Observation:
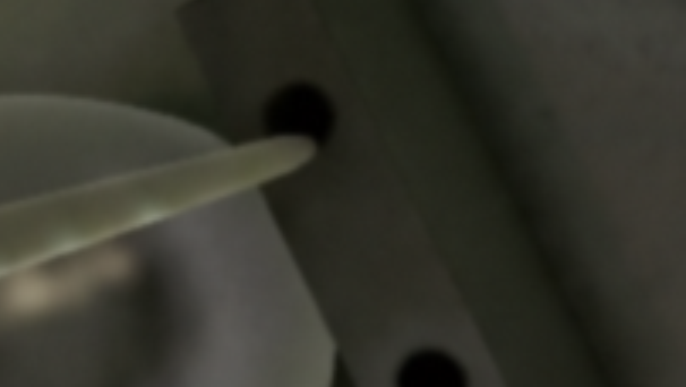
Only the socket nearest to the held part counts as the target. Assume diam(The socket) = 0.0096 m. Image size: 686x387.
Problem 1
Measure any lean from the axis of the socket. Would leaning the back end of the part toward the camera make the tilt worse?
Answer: Yes
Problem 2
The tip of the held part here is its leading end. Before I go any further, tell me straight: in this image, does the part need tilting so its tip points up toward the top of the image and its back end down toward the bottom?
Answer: No
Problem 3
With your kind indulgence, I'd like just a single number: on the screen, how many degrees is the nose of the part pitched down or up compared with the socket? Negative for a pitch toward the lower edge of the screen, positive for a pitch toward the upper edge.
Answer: +3°
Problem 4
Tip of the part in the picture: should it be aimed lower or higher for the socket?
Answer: lower
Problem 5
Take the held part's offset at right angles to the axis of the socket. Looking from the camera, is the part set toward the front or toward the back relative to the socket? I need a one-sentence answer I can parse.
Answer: It is set toward the front.
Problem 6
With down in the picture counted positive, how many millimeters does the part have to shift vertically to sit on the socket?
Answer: -4.4 mm
